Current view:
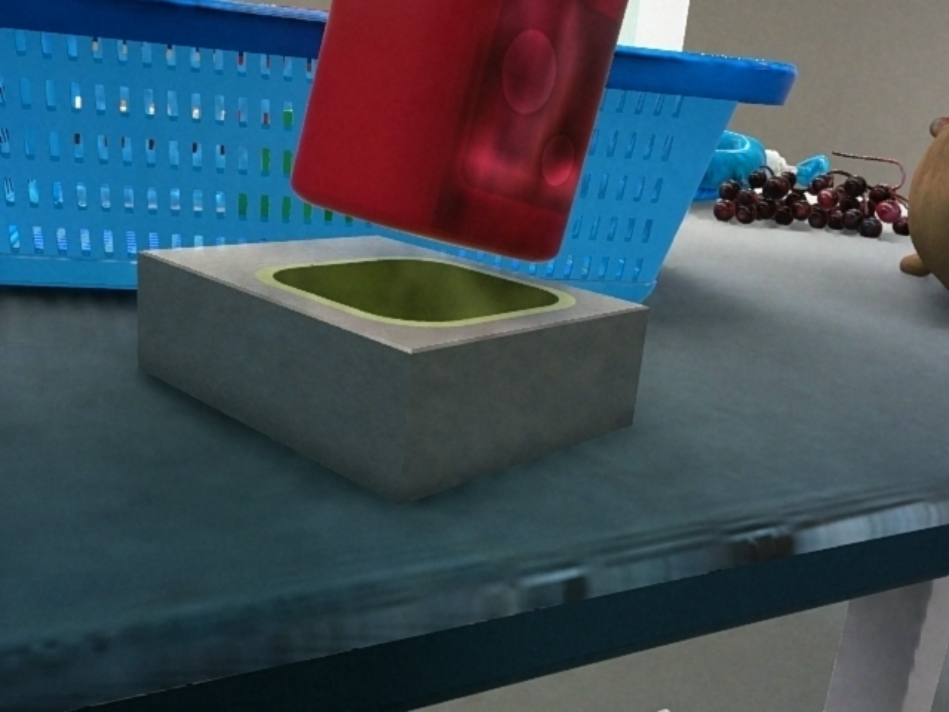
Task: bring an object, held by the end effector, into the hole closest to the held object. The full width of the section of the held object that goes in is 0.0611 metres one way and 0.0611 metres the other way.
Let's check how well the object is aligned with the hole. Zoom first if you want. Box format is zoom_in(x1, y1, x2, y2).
zoom_in(170, 0, 730, 560)
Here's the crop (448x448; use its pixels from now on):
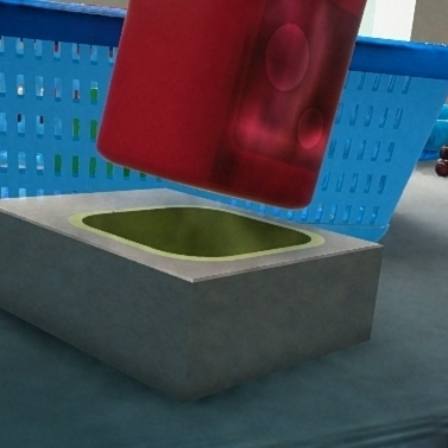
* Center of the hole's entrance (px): (197, 228)
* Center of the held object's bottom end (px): (201, 186)
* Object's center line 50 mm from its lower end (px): (239, 36)
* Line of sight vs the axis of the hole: 78°
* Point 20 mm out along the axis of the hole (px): (202, 168)
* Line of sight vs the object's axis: 88°
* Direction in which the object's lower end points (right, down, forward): [-0.25, 0.96, 0.14]
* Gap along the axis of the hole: 13.3 mm
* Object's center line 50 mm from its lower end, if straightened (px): (214, 29)
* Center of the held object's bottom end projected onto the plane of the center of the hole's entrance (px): (198, 225)

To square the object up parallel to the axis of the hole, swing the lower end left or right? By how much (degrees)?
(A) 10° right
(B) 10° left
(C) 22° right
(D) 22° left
A

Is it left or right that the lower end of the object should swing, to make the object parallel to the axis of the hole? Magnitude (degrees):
Right, 10°

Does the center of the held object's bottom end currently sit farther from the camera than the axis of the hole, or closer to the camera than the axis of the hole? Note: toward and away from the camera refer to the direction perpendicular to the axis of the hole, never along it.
Farther

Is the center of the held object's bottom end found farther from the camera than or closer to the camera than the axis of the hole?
Farther

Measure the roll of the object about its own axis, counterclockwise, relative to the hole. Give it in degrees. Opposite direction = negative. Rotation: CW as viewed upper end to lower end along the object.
0

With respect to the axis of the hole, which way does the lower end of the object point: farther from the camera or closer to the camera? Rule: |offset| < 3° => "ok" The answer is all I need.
Closer

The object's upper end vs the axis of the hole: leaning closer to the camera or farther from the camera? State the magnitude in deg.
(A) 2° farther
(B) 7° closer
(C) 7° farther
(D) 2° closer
C
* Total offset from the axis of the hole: 5.0 mm
